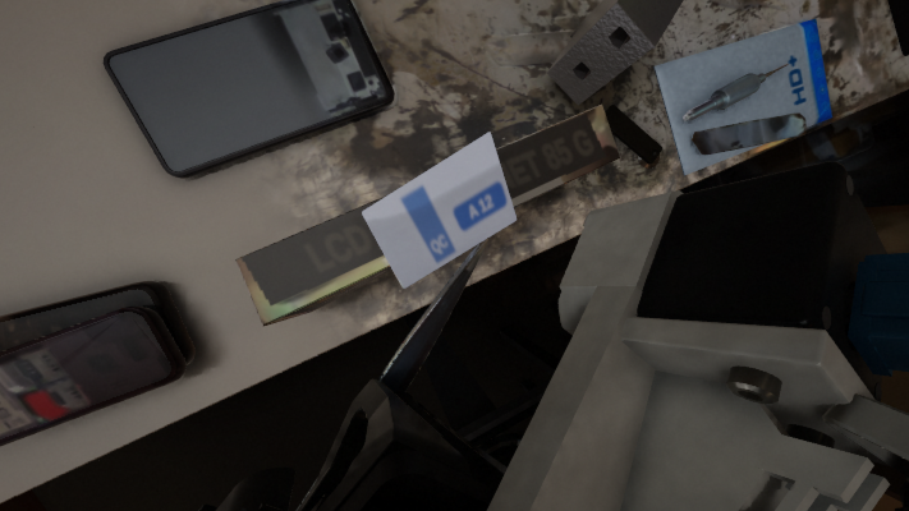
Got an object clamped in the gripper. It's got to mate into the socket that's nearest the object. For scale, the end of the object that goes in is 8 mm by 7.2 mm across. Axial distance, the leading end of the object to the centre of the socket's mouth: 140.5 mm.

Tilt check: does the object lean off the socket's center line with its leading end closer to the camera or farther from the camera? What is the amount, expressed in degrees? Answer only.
4° closer
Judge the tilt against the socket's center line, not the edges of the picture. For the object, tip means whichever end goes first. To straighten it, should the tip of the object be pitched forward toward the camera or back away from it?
The tip should be pitched back away from the camera.
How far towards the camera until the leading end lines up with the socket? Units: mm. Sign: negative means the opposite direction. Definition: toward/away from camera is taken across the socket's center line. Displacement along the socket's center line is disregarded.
6.2
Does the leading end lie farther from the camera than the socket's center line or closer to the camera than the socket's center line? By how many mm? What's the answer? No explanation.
6.2 mm farther
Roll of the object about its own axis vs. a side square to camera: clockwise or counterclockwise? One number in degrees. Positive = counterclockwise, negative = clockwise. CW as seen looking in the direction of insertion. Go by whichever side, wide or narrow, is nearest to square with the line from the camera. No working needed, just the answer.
-17
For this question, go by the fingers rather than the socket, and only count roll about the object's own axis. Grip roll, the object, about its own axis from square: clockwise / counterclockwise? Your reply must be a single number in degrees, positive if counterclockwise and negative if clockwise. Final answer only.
6
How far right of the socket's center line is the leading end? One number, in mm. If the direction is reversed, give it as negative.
-0.3
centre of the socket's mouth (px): (619, 38)
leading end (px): (485, 238)
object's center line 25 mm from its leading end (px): (456, 284)
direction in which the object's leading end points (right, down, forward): [0.52, -0.82, 0.24]
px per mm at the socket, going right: 1.8
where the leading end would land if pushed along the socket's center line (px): (612, 47)
